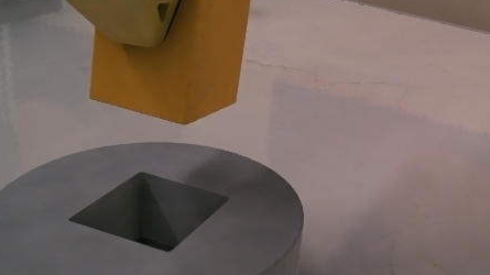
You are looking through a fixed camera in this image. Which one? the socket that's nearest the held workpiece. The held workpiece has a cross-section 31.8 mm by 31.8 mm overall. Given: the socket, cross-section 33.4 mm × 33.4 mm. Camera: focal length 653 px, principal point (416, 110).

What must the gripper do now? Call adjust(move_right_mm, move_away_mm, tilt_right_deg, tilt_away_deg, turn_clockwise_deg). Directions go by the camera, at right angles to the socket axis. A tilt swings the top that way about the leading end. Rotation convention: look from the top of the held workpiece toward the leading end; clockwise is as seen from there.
adjust(-3.4, -16.0, -5, -6, 2)
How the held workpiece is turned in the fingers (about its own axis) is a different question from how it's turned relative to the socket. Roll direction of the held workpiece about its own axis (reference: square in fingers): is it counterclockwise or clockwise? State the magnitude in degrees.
counterclockwise, 1 degree
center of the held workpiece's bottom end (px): (166, 100)
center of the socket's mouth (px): (153, 208)
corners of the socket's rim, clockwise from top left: (66, 220), (140, 171), (231, 198), (169, 252)
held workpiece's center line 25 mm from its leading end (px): (175, 21)
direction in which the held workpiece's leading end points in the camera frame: [-0.21, 0.94, 0.26]
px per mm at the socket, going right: 3.5
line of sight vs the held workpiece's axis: 72 degrees
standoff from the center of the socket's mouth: 29 mm
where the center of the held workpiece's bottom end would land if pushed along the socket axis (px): (165, 181)
